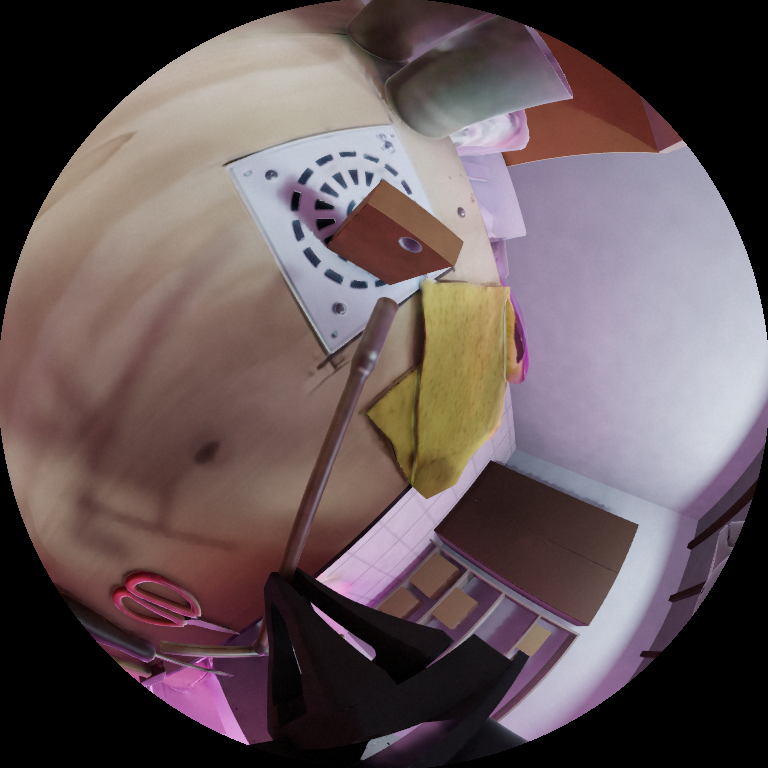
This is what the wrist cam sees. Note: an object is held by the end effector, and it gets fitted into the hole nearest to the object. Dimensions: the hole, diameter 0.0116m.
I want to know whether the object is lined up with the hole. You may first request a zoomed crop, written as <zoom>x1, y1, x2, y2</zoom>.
<zoom>330, 220, 500, 390</zoom>
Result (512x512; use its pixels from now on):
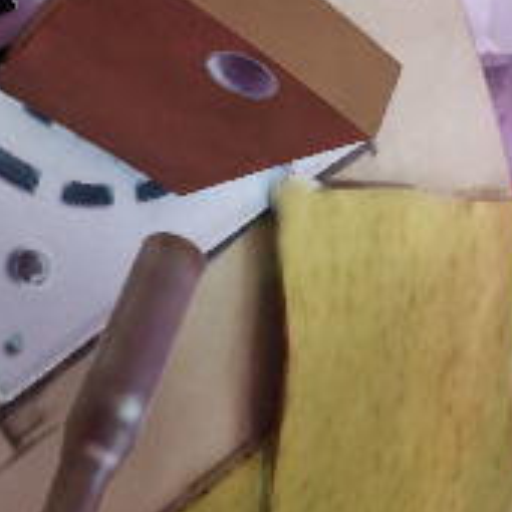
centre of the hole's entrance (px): [241, 75]
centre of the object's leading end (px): [176, 248]
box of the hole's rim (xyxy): [210, 53, 272, 95]
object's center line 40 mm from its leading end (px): [82, 477]
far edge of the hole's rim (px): [234, 90]
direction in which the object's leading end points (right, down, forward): [0.35, -0.92, 0.19]
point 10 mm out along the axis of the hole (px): [220, 119]
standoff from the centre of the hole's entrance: 0.035 m
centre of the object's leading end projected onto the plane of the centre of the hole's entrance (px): [253, 81]

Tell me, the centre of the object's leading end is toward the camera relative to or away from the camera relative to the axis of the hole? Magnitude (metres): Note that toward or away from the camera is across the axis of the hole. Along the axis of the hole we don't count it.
0.000 m

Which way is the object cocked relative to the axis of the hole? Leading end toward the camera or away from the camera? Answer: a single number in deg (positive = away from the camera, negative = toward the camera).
10

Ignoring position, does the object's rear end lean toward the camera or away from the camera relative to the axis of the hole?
toward

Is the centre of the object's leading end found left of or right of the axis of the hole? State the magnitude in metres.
right, 0.002 m

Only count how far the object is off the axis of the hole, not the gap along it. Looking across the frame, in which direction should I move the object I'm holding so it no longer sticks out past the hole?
To the left.
